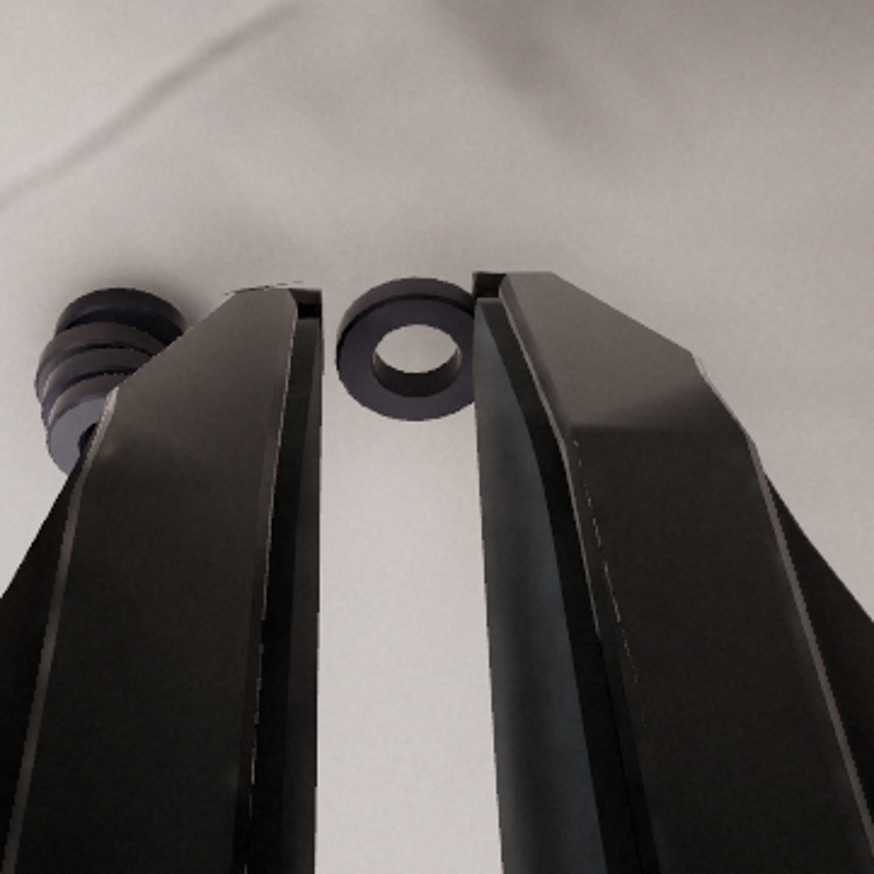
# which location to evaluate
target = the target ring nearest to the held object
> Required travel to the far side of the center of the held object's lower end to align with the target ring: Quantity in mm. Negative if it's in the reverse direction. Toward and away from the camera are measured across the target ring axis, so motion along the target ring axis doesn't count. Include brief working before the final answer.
Leading end at (415, 339), target ring at (120, 447)
Gap along the axis ≈ 3.3 mm
Pushed straight on, it lands at (413, 303)
Its miss has a component of 151.0 px to the near side
Scale that way ≈ 11.7 px/mm
Offset = 151.0 / 11.7 = 12.9 mm
So: 12.9
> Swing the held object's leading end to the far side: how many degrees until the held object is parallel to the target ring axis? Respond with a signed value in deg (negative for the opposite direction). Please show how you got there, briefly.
If it were straight, the held object would be seen about 41° from end-on
It's seen about 37° from end-on
Its tail end leans 41 - 37 = 4° to the near side, so its leading end points to the far side
So: -4
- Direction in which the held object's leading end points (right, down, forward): [-0.05, -0.60, 0.80]
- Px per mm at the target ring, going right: 15.7
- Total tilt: 4°
